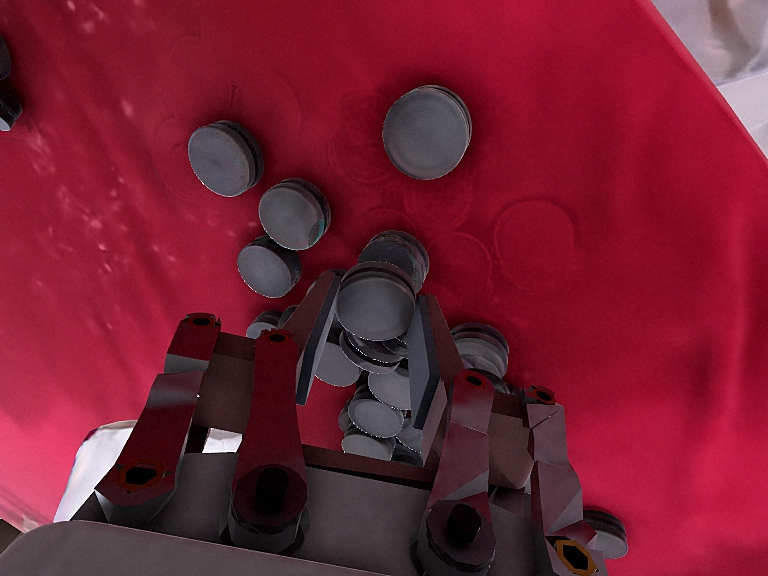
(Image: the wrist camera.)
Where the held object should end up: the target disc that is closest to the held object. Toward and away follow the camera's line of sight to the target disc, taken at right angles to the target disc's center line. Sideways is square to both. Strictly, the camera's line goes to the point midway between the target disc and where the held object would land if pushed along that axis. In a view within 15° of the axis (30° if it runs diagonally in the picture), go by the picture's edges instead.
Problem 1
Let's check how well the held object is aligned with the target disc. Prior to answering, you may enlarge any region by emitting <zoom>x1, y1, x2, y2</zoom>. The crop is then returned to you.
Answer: <zoom>320, 190, 480, 350</zoom>
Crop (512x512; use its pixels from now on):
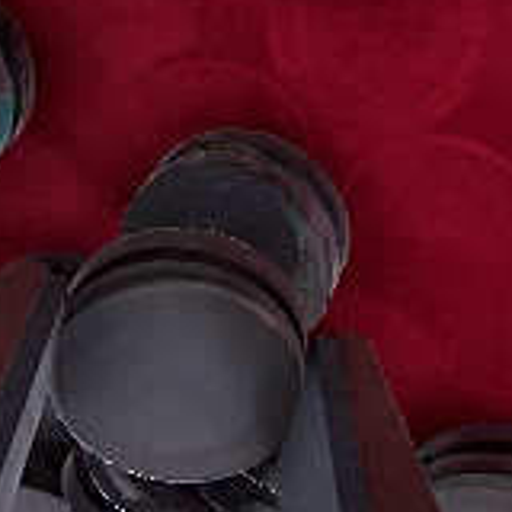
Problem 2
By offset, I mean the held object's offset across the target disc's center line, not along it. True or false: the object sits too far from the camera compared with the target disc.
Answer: False
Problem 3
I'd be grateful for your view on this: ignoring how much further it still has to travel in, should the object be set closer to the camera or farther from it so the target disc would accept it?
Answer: farther
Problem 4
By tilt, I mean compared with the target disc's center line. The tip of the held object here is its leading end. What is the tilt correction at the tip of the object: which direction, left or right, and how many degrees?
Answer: Right, 12°
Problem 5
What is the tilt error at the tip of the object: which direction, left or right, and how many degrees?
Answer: Left, 12°
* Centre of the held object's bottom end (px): (184,328)
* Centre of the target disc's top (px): (223,265)
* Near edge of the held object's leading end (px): (236,237)
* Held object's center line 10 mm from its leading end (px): (176,375)
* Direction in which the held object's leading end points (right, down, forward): [0.10, -0.59, 0.80]
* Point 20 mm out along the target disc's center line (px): (180,338)
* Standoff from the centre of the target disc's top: 20.6 mm
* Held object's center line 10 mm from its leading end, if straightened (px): (159,370)
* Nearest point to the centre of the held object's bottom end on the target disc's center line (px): (178,340)
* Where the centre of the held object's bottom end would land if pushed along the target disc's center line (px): (228,253)
